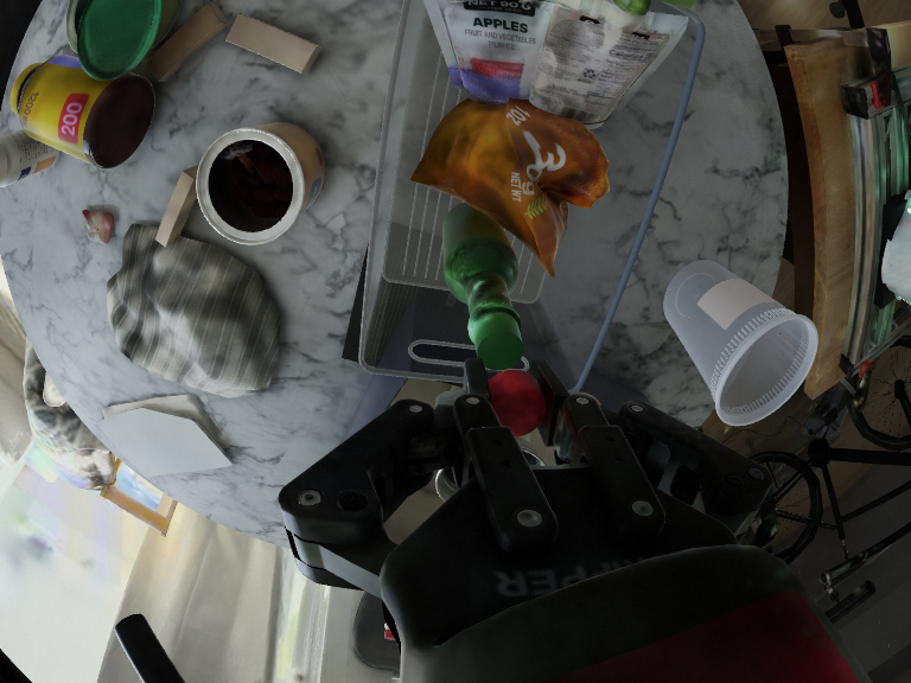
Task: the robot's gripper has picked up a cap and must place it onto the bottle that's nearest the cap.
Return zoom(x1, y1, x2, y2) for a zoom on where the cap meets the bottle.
zoom(400, 320, 570, 490)
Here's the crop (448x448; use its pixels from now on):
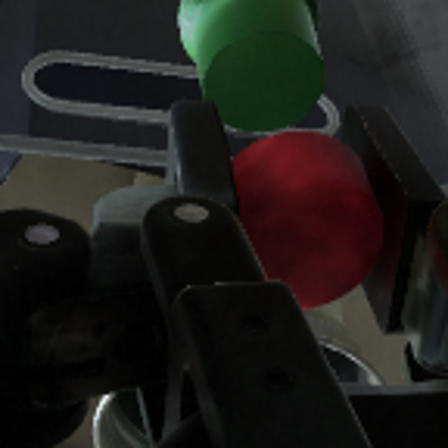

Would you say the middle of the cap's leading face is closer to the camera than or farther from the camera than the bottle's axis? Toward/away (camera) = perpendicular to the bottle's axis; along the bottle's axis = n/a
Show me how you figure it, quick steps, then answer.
Leading end at (290, 196), bottle at (264, 84)
Gap along the axis ≈ 23.0 mm
Pushed straight on, it lands at (270, 105)
Its miss has a component of 22.1 px farther from the camera
Scale that way ≈ 4.7 px/mm
Offset = 22.1 / 4.7 = 4.7 mm
So: Farther

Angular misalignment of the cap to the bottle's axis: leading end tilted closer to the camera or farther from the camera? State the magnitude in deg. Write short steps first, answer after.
If it were straight, the cap would be seen about 43° from end-on
It's seen about 37° from end-on
Its rear end leans 43 - 37 = 6° closer to the camera, so its leading end points farther from the camera
So: 6° farther

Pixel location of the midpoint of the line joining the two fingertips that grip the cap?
(273, 154)

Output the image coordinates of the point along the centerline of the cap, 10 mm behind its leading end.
(302, 235)

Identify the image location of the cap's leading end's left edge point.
(214, 215)

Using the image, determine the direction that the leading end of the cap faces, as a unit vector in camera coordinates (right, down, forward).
[-0.06, -0.46, 0.88]

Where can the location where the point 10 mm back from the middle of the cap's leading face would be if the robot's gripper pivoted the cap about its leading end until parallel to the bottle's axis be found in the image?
(300, 241)
